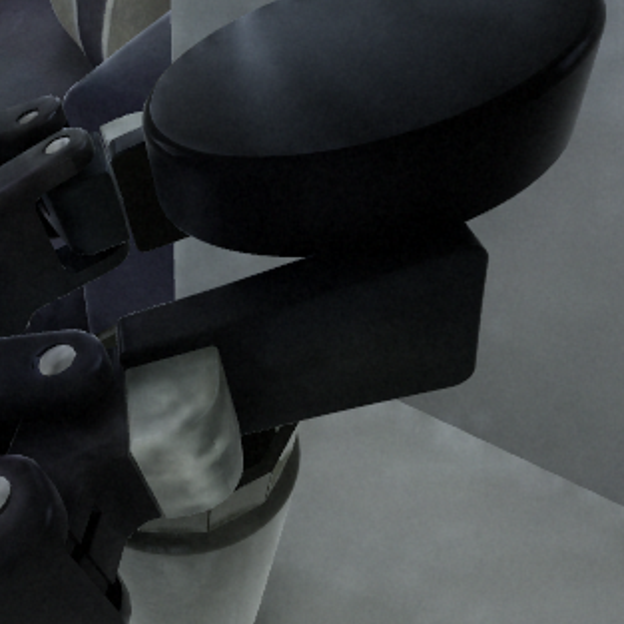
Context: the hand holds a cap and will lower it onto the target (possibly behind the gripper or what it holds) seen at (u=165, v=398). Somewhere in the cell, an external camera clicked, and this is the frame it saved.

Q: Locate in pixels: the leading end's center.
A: (335, 145)
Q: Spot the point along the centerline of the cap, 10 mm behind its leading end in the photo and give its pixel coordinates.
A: (336, 67)
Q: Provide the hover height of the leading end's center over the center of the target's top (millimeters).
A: 31 mm
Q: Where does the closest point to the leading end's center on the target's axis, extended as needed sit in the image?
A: (159, 250)
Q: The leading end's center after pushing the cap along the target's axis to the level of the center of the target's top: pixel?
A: (299, 312)
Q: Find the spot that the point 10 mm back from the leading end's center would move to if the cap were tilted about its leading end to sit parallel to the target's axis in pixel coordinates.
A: (352, 66)
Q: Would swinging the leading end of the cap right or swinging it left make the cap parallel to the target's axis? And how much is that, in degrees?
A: left, 9 deg
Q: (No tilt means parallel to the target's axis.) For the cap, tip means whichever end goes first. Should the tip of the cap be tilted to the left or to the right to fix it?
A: The tip should be tilted to the left.
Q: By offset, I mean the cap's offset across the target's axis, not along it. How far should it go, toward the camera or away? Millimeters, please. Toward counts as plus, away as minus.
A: +21 mm
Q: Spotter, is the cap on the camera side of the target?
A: No
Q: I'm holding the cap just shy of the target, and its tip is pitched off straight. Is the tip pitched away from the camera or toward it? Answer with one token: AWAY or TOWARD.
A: TOWARD
